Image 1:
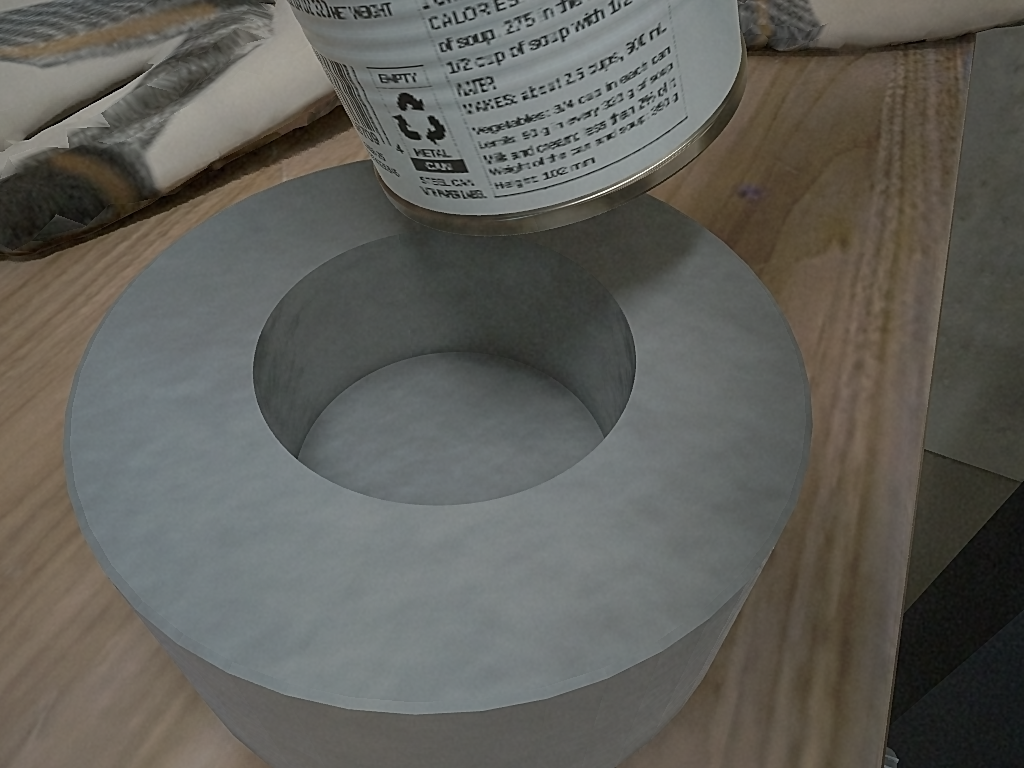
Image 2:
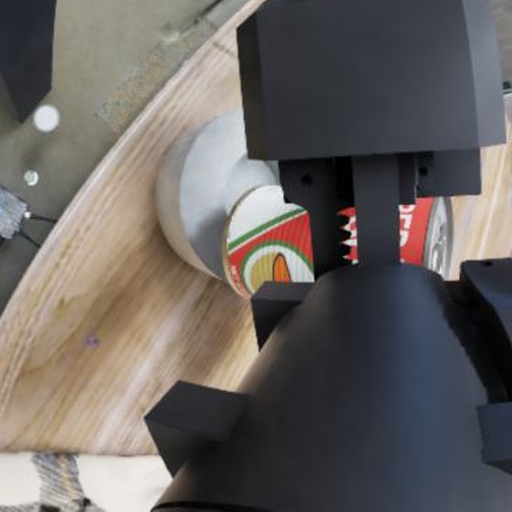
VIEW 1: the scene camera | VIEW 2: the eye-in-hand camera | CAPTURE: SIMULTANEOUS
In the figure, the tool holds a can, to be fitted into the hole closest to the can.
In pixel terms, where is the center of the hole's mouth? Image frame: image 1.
(446, 344)
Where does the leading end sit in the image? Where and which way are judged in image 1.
(552, 108)
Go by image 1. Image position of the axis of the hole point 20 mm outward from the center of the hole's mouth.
(441, 257)
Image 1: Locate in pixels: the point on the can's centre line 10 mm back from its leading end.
(536, 56)
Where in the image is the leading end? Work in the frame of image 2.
(262, 242)
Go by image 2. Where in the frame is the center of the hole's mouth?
(269, 196)
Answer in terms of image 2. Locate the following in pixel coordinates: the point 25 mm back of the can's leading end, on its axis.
(299, 247)
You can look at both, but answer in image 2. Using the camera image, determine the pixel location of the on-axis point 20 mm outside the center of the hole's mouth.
(286, 196)
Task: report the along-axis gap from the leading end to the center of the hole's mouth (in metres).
0.0290 m
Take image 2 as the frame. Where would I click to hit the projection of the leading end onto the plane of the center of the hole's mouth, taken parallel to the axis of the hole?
(238, 237)
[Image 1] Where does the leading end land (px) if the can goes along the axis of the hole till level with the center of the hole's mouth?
(544, 238)
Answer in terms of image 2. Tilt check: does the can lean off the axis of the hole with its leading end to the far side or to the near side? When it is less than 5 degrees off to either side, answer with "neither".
near side
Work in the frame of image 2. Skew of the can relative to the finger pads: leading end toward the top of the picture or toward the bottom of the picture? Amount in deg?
up, 1 degree
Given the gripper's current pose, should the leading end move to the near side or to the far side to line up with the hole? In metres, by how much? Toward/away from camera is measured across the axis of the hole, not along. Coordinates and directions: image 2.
far side, 0.0214 m
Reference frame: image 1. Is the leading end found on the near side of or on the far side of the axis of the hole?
far side
